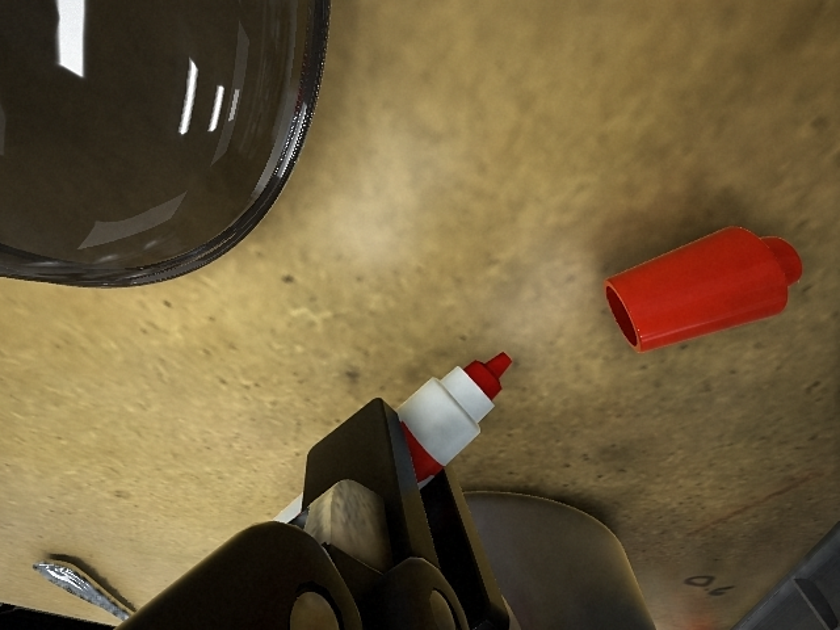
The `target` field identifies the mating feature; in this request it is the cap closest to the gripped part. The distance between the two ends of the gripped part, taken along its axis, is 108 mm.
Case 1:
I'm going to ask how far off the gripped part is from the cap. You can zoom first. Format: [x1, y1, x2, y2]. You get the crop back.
[380, 220, 700, 540]
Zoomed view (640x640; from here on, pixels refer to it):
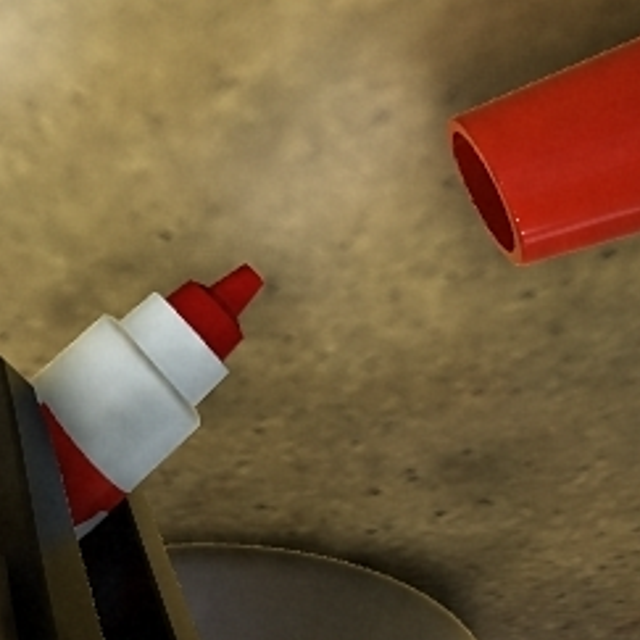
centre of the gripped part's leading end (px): (254, 273)
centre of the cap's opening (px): (482, 191)
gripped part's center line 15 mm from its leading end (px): (159, 360)
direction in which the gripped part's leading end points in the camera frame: [0.75, -0.66, 0.06]
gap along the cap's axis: 0.025 m
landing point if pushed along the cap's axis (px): (479, 194)
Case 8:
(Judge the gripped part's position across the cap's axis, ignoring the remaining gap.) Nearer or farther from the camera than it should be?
farther
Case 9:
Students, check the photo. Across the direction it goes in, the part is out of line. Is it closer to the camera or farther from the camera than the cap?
Farther
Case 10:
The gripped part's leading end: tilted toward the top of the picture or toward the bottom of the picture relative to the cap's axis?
up
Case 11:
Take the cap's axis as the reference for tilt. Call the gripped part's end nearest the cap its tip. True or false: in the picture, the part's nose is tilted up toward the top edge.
True
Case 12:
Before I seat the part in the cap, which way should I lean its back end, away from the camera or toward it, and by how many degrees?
Away from the camera, by 17 degrees.
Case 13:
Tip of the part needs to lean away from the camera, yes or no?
No
